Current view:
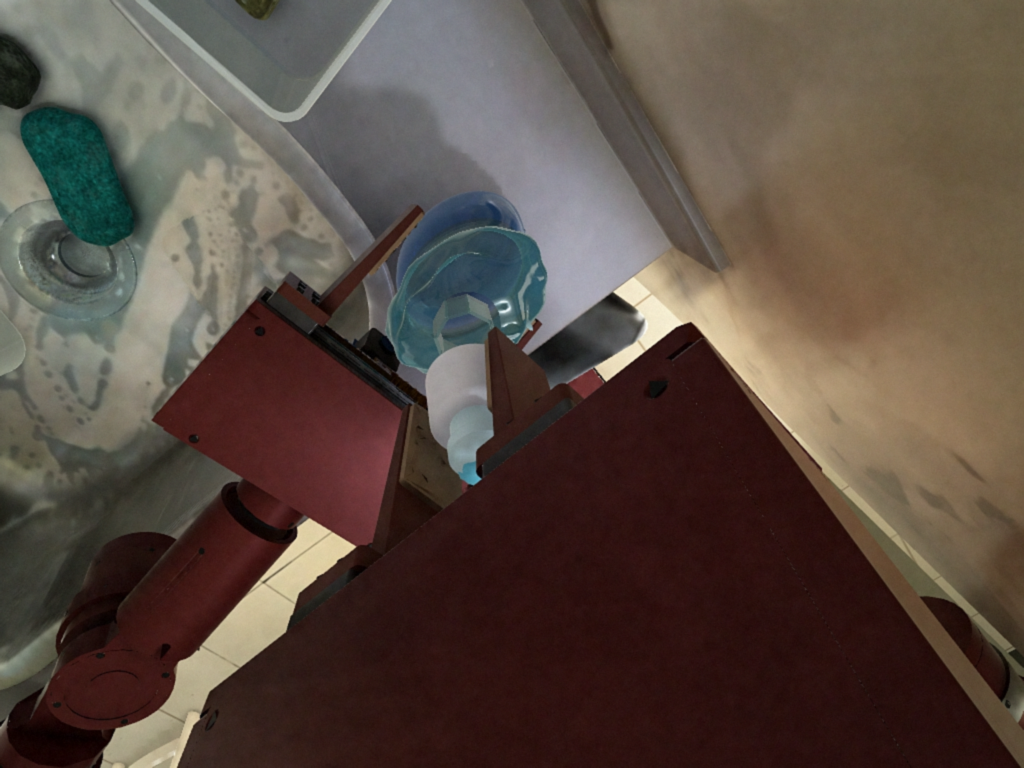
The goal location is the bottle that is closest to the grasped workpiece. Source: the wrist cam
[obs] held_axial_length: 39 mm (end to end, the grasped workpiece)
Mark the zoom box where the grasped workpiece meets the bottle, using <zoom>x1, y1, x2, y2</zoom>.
<zoom>340, 230, 560, 450</zoom>
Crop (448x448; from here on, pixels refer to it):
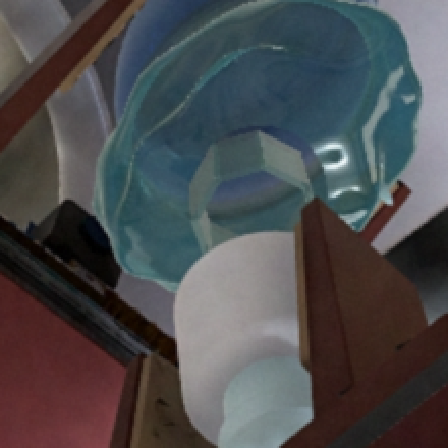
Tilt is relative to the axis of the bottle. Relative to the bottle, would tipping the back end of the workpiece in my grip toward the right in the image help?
No
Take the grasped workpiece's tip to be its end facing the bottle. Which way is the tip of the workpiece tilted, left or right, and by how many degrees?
Left, 2 degrees
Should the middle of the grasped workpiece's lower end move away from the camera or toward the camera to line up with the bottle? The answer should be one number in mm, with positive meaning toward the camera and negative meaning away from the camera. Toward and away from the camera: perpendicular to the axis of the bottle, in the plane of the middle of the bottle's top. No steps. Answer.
-0.4
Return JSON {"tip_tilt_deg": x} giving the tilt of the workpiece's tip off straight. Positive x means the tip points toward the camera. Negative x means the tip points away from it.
{"tip_tilt_deg": 12}
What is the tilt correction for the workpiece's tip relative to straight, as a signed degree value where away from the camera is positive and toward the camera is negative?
+12°
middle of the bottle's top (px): (257, 225)
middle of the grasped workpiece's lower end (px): (267, 308)
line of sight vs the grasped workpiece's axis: 39°
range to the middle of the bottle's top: 23.4 cm
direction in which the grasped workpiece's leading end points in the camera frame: [-0.17, -0.62, 0.77]
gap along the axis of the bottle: 36.8 mm
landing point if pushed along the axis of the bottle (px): (255, 224)
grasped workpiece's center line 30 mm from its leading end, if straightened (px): (280, 400)
